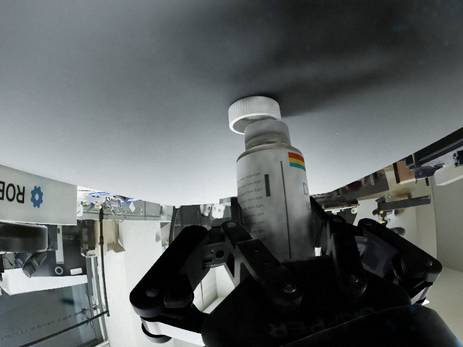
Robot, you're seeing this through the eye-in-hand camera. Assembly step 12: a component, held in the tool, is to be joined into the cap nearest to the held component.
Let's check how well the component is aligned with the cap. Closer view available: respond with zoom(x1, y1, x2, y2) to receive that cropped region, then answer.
zoom(160, 70, 380, 290)
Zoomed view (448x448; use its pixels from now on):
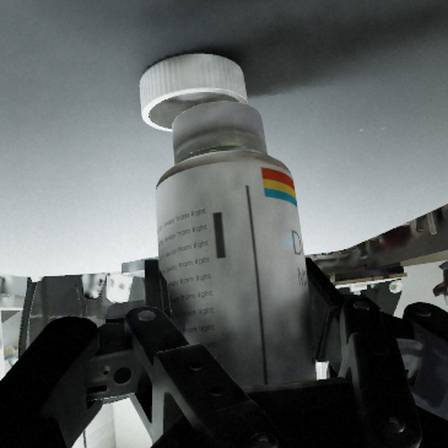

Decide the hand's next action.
Swing the component's back end 7° away from the camera, pivoting on its leading end. Shift the component 7.6 mm left and 7.1 mm toward the camera. Then push it straight in.
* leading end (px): [217, 125]
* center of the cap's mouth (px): [195, 112]
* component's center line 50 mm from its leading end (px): [230, 252]
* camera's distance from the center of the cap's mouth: 17.7 cm
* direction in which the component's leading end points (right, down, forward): [-0.04, -0.94, 0.33]
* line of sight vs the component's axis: 61°
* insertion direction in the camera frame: [-0.07, -0.98, 0.21]
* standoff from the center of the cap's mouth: 3.2 mm
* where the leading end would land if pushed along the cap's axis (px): [216, 117]
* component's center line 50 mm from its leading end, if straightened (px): [231, 255]
